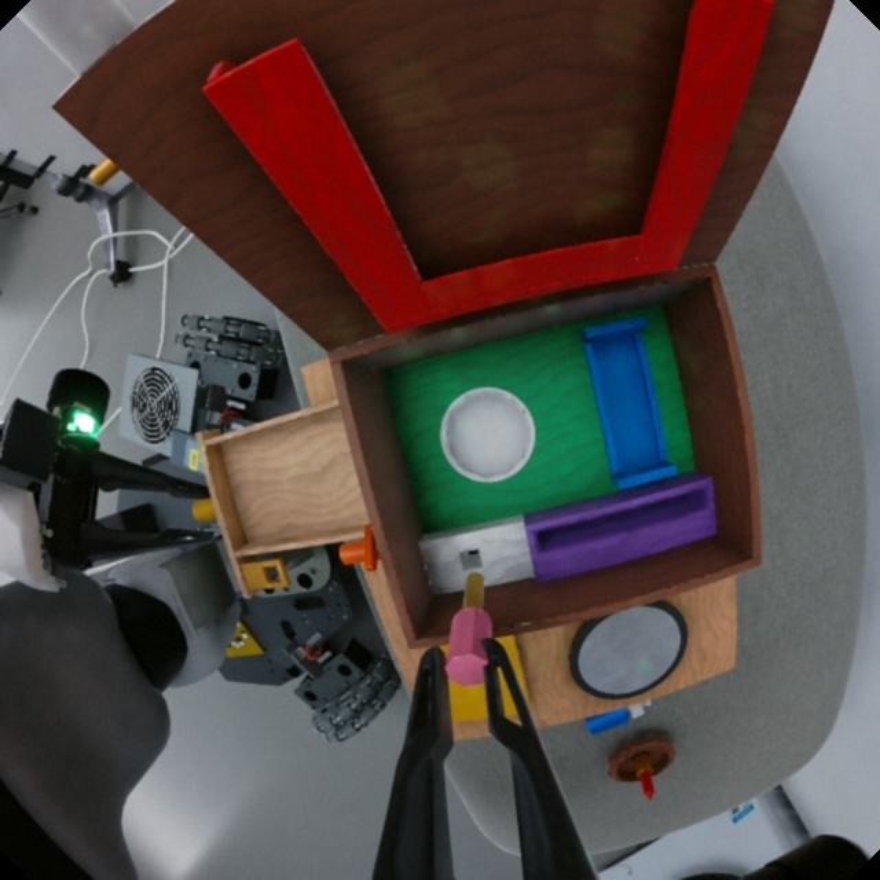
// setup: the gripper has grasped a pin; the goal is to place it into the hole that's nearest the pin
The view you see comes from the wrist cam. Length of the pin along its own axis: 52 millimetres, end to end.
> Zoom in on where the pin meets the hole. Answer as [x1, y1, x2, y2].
[400, 520, 540, 660]
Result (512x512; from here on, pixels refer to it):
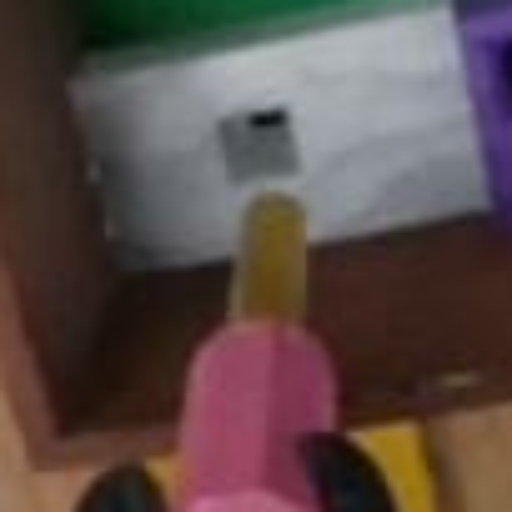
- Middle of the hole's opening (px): (262, 148)
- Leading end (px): (275, 203)
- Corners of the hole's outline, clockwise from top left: (218, 121), (290, 108), (306, 174), (235, 187)
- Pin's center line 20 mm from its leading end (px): (267, 312)
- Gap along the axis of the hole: 20.0 mm
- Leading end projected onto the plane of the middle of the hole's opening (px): (286, 131)
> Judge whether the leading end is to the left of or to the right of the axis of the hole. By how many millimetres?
2.3 mm right
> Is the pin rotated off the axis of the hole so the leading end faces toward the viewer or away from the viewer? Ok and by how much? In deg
5° toward
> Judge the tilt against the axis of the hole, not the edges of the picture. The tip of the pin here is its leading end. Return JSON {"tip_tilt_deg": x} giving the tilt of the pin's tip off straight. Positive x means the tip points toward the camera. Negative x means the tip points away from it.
{"tip_tilt_deg": 5}
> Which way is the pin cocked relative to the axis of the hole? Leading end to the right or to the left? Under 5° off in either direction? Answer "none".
none
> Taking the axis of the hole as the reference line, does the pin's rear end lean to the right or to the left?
Right
